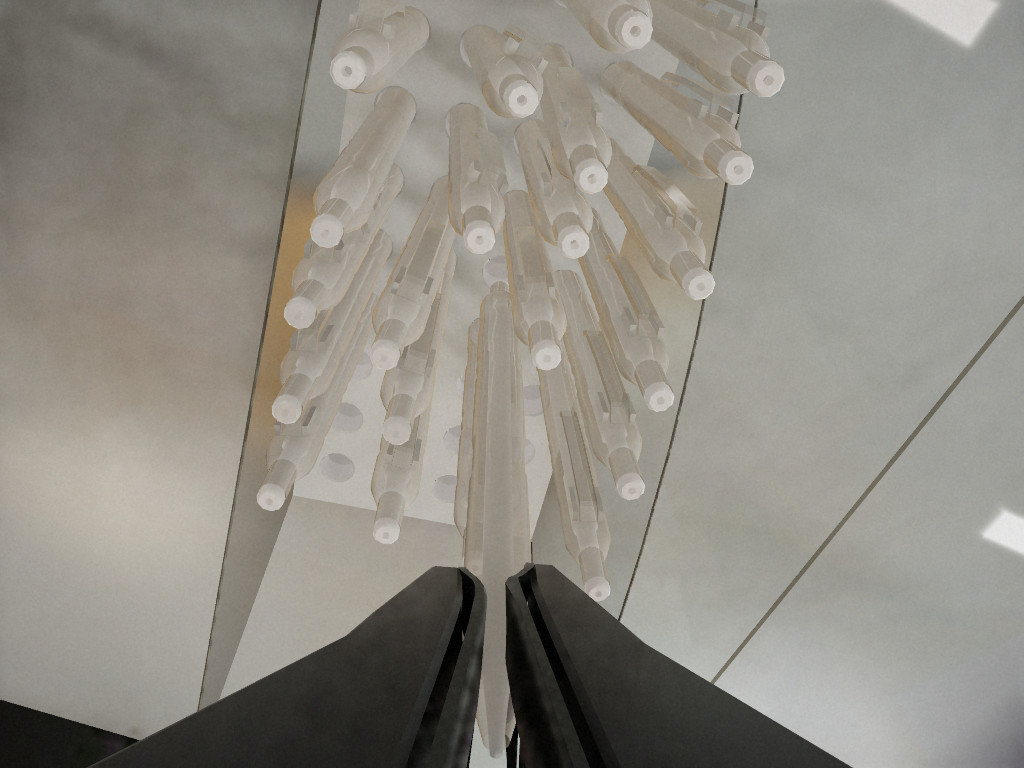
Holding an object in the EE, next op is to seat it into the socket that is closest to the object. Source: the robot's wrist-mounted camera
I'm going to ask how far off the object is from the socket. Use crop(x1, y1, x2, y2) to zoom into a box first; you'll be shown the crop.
crop(420, 200, 560, 340)
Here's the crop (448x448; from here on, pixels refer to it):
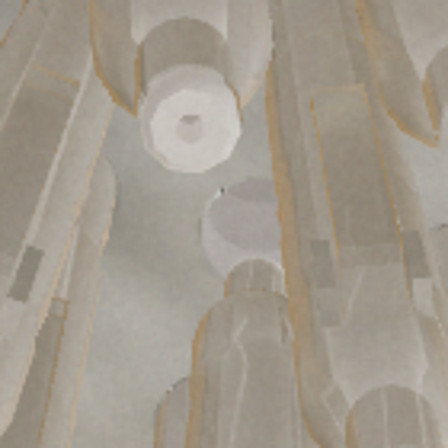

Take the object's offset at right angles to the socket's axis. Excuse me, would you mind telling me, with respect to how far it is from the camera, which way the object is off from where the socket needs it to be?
Too near the camera

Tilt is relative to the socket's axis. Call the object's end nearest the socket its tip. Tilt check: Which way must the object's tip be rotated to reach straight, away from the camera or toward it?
The tip must be rotated 2° toward the camera.

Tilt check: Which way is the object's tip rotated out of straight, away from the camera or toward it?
The tip is rotated 2° away from the camera.

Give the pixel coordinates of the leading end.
(256, 279)

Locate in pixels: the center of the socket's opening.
(259, 237)

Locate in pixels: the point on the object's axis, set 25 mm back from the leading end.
(255, 405)

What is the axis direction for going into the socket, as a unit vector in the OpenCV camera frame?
[0.00, -0.47, 0.88]

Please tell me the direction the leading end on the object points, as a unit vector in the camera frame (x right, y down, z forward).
[-0.01, -0.45, 0.90]

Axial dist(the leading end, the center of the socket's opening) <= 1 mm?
no

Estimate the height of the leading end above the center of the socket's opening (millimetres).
17.7 mm

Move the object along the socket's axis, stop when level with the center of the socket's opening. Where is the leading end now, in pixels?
(258, 198)
